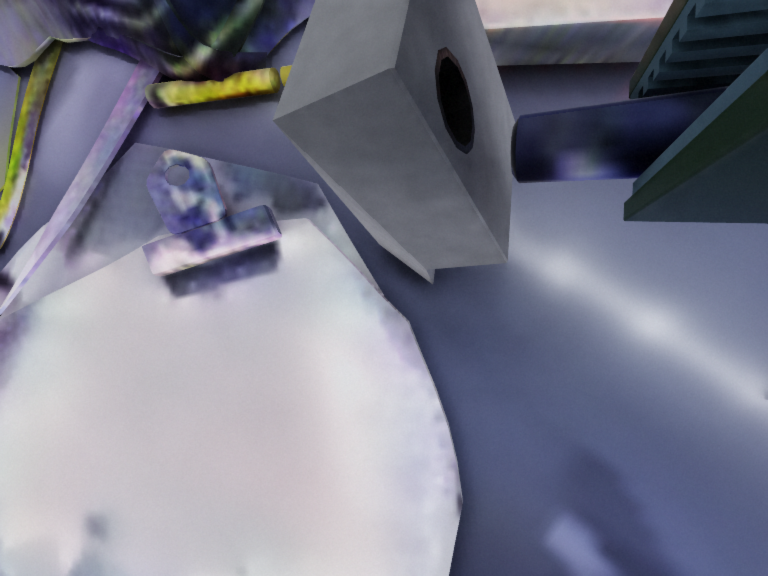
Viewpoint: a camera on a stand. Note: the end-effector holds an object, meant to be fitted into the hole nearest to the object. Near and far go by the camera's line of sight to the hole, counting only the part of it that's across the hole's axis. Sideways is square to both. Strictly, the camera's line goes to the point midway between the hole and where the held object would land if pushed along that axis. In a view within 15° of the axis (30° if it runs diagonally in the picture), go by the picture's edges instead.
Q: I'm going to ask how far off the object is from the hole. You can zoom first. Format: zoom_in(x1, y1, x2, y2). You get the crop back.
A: zoom_in(380, 0, 750, 370)
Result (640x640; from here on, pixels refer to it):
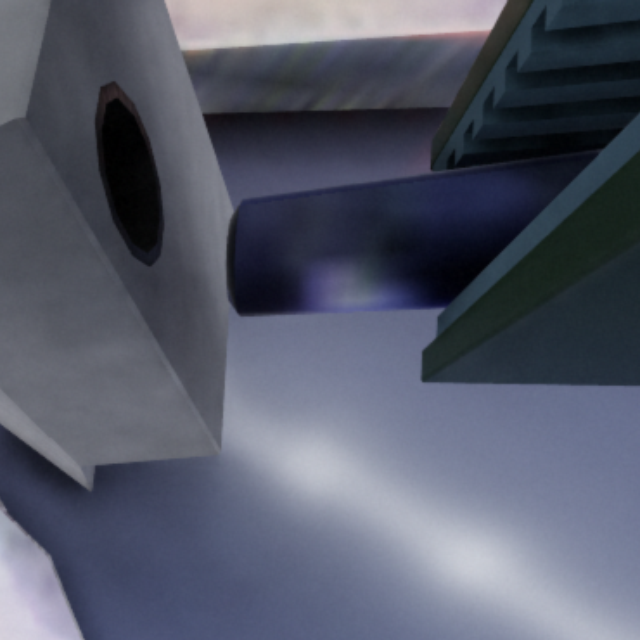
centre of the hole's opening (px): (133, 179)
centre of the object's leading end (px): (231, 260)
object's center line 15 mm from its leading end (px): (384, 247)
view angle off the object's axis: 82.9 deg
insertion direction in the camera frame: [-0.84, 0.05, 0.54]
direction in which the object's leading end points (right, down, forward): [-0.90, -0.08, 0.43]
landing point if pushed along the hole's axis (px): (143, 282)
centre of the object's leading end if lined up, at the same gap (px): (222, 148)
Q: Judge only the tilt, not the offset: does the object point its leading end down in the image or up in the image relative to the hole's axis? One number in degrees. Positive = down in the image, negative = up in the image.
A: -9.5
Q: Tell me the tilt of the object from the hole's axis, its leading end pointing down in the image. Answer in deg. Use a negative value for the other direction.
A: -9.5
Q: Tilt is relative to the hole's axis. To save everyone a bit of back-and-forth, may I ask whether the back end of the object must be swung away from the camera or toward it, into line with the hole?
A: Toward
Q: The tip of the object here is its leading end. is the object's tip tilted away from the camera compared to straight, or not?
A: no
